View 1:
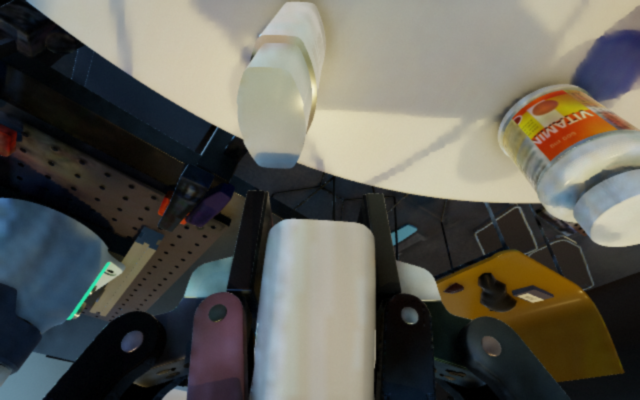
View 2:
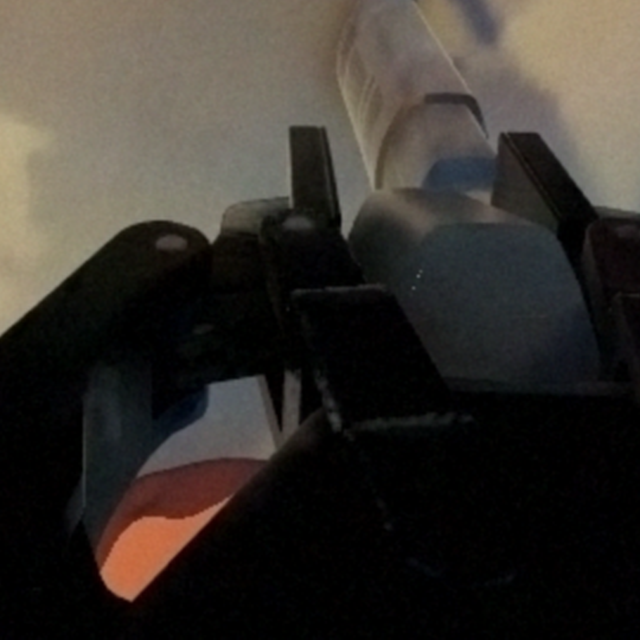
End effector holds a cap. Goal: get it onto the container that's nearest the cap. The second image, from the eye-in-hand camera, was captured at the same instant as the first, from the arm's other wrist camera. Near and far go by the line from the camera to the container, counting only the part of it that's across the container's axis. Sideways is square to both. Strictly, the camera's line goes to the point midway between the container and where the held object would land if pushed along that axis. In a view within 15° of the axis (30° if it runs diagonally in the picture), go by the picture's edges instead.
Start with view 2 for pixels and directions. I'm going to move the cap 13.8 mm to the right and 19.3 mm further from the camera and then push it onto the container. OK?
No. Swing the cap's back end 9.7° to the left and 25.6° further from the camera, pivoting on its leading end. Then make that move, and push it straight on.
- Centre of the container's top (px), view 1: (272, 124)
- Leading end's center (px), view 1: (320, 241)
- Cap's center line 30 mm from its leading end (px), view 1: (313, 360)
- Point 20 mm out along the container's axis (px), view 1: (261, 156)
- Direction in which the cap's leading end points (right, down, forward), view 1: [0.06, -0.94, 0.34]
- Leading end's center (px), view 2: (413, 317)
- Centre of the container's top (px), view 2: (457, 233)
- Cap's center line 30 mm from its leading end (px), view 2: (461, 371)
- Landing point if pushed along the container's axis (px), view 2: (374, 186)
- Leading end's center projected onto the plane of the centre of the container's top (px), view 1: (326, 156)

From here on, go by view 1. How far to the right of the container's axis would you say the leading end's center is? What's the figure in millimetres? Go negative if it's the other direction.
22.0

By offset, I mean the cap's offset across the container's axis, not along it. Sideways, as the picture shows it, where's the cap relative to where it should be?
Too far right
